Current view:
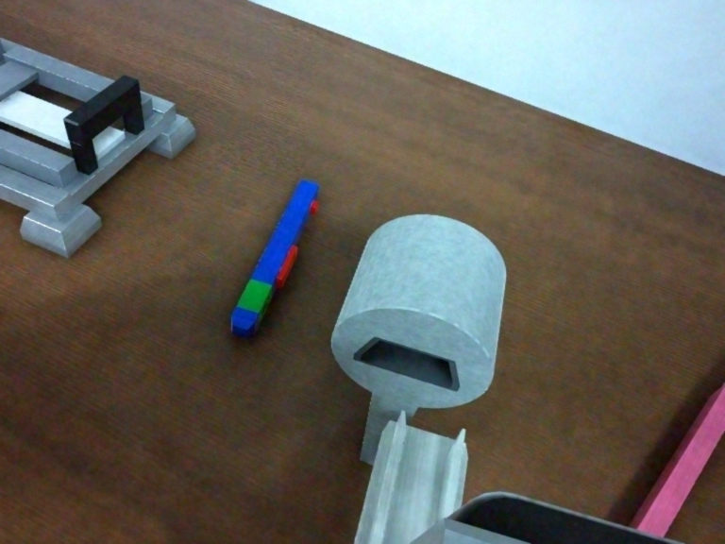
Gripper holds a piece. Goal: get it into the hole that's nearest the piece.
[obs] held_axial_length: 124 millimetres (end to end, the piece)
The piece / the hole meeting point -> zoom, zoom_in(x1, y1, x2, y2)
zoom_in(260, 224, 580, 544)
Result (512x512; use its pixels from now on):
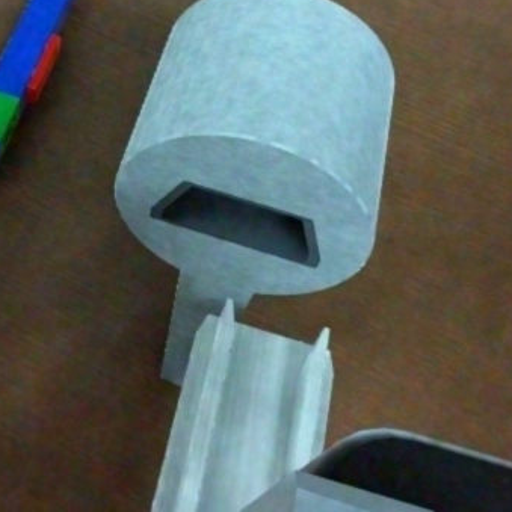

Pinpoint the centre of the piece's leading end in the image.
(272, 325)

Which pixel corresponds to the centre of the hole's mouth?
(239, 222)

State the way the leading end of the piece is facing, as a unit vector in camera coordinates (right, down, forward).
[0.25, -0.71, 0.66]

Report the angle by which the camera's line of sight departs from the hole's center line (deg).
55

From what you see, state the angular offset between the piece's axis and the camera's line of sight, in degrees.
62

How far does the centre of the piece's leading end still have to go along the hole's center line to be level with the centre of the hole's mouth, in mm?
12.5 mm

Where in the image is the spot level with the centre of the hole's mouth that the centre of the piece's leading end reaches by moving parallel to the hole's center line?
(282, 275)

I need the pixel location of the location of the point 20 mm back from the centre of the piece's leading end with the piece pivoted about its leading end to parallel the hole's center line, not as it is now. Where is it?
(254, 414)

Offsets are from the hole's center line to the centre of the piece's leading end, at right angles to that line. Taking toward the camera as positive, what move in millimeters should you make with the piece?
16.1 mm

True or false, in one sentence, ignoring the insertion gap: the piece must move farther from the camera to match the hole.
False, it must not move farther from the camera.

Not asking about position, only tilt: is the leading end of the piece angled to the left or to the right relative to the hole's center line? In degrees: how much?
1 degree left

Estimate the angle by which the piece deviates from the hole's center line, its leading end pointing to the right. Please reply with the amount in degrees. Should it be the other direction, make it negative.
-1

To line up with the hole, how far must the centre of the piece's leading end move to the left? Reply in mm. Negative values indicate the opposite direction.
11.4

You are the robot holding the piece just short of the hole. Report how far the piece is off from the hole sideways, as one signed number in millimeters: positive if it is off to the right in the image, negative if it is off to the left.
+11.4 mm

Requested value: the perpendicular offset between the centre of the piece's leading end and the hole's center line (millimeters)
19.8
